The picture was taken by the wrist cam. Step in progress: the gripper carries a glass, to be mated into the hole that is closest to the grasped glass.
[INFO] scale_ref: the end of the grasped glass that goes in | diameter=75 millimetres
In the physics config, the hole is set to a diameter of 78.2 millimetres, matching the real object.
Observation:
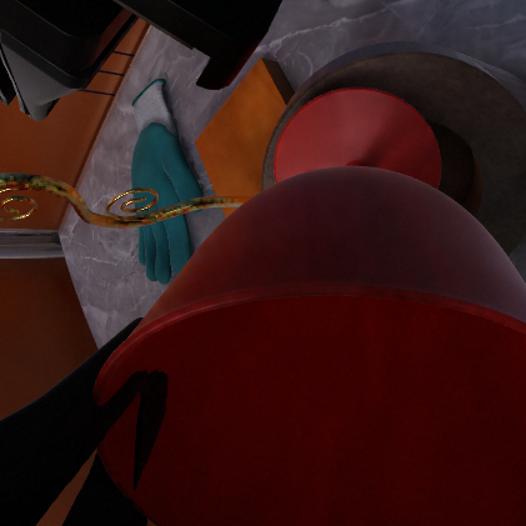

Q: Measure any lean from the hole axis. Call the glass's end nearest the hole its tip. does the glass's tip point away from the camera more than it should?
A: yes
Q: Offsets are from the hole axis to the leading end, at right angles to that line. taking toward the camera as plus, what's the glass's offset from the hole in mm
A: +21.7 mm
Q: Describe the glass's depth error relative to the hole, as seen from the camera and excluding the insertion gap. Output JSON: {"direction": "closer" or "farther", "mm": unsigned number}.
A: {"direction": "closer", "mm": 21.7}
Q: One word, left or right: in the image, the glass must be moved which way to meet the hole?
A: right
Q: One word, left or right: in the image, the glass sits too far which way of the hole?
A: left
